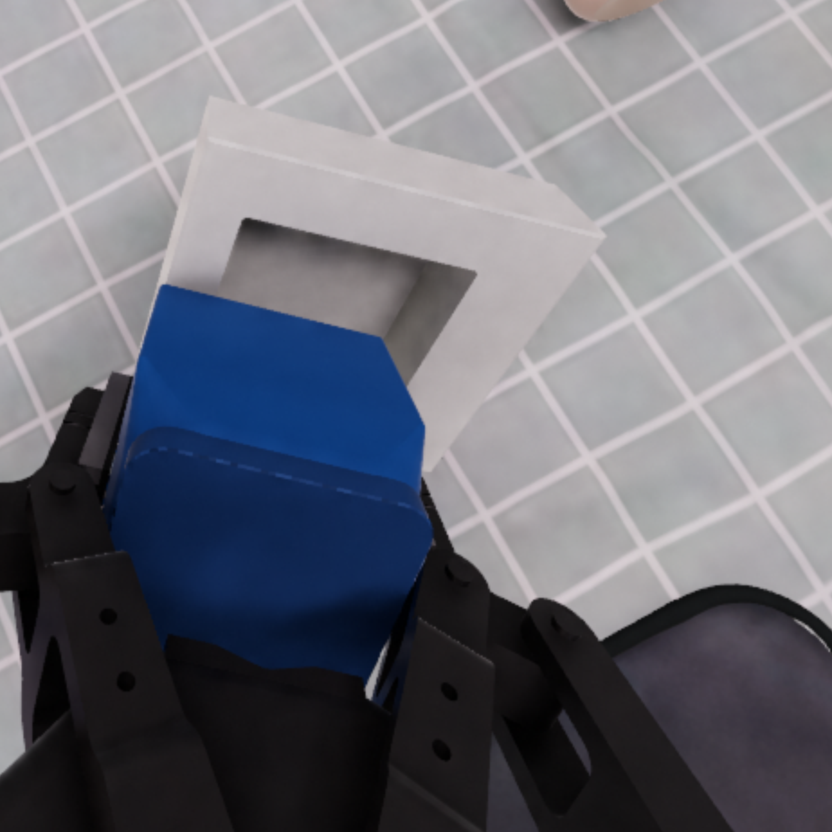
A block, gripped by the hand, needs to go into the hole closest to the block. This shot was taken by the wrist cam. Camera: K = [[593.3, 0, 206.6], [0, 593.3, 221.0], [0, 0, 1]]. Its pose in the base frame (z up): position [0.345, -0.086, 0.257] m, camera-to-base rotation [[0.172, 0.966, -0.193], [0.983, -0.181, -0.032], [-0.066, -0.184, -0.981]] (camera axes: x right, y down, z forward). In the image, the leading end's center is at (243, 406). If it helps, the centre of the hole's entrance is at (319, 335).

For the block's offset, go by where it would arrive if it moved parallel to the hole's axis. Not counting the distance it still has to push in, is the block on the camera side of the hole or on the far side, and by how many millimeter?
On the far side, 13.2 mm.

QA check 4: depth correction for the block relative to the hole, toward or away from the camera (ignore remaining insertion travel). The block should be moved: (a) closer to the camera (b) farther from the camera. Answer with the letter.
a

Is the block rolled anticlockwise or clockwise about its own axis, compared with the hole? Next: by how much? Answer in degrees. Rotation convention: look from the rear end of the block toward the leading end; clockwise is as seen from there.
Anticlockwise, 1°

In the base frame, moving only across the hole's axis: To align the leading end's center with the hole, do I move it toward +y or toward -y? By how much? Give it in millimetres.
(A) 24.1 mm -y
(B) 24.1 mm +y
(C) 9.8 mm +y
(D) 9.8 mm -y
B

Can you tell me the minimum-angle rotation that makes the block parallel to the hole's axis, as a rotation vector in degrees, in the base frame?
[2, 15, 0]

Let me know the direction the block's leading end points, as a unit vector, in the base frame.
[-0.46, 0.07, -0.88]

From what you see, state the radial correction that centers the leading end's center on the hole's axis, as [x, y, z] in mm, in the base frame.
[-8.0, 24.1, 10.1]

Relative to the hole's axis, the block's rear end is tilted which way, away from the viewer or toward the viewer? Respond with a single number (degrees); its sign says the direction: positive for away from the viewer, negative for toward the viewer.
-15

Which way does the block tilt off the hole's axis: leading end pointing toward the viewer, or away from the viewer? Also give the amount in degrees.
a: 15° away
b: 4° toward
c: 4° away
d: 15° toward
a

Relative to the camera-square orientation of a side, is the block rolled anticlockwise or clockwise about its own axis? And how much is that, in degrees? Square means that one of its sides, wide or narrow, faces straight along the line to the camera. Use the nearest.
Clockwise, 16°
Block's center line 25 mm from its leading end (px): (244, 467)
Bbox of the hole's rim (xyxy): [182, 216, 479, 429]
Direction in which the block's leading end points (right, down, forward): [0.04, -0.30, 0.95]
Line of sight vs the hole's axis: 44°
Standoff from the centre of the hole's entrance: 11.3 mm
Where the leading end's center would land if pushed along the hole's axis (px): (241, 376)
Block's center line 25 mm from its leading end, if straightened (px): (246, 486)
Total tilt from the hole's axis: 15°
